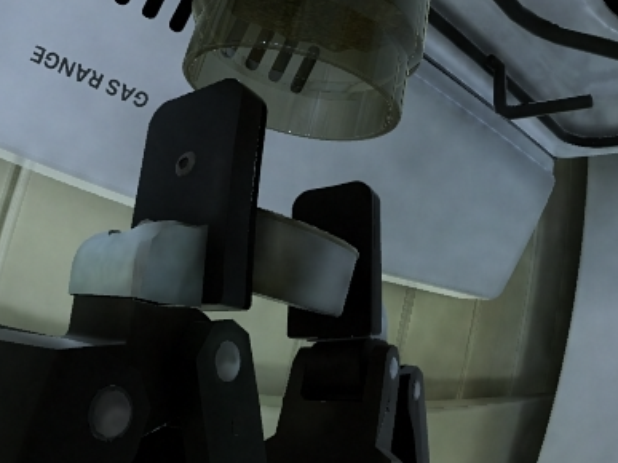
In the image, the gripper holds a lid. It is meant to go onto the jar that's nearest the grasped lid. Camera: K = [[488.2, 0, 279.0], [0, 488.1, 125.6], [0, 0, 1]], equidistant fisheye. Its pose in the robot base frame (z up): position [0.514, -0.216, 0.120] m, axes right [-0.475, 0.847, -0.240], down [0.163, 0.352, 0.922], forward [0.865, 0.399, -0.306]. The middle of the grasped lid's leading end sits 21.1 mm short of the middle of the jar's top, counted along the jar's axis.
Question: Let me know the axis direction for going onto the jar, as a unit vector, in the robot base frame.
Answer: [0.00, 0.00, -1.00]
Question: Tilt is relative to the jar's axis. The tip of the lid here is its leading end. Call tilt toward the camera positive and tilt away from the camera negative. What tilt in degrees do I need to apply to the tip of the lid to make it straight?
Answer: +3°
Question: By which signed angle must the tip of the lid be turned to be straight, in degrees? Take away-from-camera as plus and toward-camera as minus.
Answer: -3°
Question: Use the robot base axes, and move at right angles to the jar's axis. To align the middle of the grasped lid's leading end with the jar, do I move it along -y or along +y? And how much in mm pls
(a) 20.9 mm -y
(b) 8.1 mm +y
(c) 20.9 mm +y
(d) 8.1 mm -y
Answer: d
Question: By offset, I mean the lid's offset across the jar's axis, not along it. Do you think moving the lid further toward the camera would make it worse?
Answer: No
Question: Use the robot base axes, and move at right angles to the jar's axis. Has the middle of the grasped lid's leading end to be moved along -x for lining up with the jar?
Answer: yes
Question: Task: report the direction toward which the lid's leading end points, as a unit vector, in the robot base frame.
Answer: [0.02, 0.06, -1.00]
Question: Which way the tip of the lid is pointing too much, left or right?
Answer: It points too much to the right.
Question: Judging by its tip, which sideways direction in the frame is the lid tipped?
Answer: Right
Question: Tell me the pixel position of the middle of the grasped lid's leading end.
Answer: [253, 225]
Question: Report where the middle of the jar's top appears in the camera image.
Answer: [288, 100]
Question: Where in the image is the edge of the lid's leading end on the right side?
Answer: [357, 256]
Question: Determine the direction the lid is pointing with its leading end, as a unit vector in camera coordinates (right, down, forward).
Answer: [0.28, -0.89, 0.35]
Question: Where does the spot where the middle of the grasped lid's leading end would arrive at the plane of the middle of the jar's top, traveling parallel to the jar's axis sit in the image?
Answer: [277, 132]
